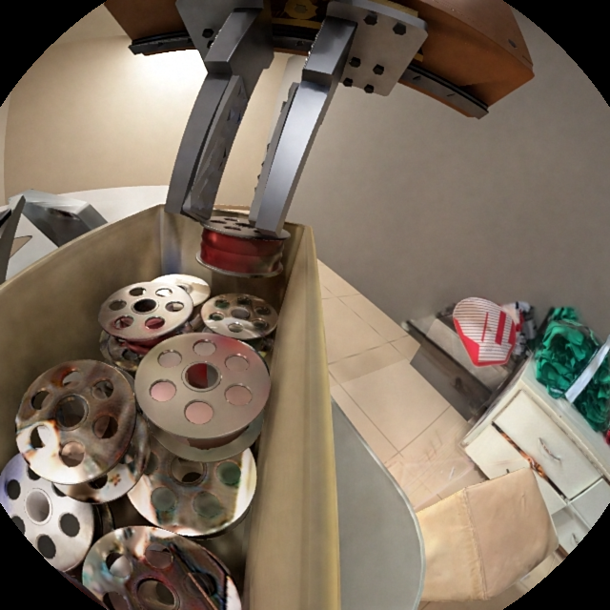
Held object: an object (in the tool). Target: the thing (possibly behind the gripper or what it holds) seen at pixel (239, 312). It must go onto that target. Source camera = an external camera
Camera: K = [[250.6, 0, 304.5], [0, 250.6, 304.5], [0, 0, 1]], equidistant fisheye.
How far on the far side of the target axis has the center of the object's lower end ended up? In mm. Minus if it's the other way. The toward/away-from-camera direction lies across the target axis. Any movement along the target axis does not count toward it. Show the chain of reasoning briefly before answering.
Lower end at (239, 261), target at (239, 312)
Gap along the axis ≈ 17.6 mm
Pushed straight on, it lands at (234, 310)
Its miss has a component of 1.8 px further from the camera
Scale that way ≈ 1.71 px/mm
Offset = 1.8 / 1.71 = 1.1 mm
Answer: 1.1
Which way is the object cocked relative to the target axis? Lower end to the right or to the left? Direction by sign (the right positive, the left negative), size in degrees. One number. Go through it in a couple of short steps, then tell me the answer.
Lower end at (239, 261)
10 mm back along its center line: (244, 228)
If it were straight, that would be at (243, 229)
The difference has a component of 1.4 px to the right
At about 3.48 px/mm, that's 1.4 / 3.48 = 0.4 mm
Its tail end leans asin(0.4 / 10) = 2° that way, so its lower end points to the left
Answer: -2
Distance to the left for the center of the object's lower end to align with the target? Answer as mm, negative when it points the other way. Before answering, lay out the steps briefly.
Lower end at (239, 261), target at (239, 312)
Gap along the axis ≈ 17.6 mm
Pushed straight on, it lands at (234, 310)
Its miss has a component of 5.5 px to the left
Scale that way ≈ 2.99 px/mm
Offset = 5.5 / 2.99 = 1.8 mm
Answer: -1.8
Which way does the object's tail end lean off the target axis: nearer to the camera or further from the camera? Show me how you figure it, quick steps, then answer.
Lower end at (239, 261)
10 mm back along its center line: (244, 228)
If it were straight, that would be at (243, 229)
The difference has a component of 0.9 px further from the camera
At about 0.95 px/mm, that's 0.9 / 0.95 = 0.9 mm
Its tail end leans asin(0.9 / 10) = 5° that way, so its lower end points nearer to the camera
Answer: further
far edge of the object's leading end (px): (241, 249)
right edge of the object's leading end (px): (282, 268)
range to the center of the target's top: 8.3 cm
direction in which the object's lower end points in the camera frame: [-0.24, 0.88, 0.42]
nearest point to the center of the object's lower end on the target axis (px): (245, 263)
